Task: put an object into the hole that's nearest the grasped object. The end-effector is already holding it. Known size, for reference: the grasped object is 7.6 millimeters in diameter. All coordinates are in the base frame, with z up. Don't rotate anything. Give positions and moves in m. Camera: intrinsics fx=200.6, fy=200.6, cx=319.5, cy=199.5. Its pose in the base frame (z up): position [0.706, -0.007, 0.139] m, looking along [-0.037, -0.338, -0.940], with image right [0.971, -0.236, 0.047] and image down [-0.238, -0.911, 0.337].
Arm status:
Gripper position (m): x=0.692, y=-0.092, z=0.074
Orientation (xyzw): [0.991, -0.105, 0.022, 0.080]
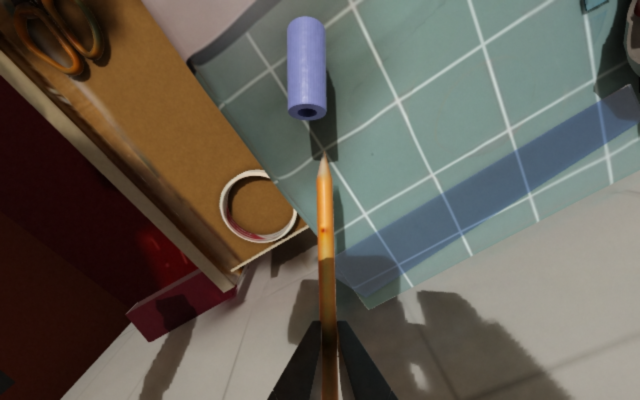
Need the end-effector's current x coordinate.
0.692
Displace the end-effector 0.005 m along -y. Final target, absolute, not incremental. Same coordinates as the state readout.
x=0.692, y=-0.097, z=0.074
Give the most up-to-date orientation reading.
[0.991, -0.105, 0.022, 0.080]
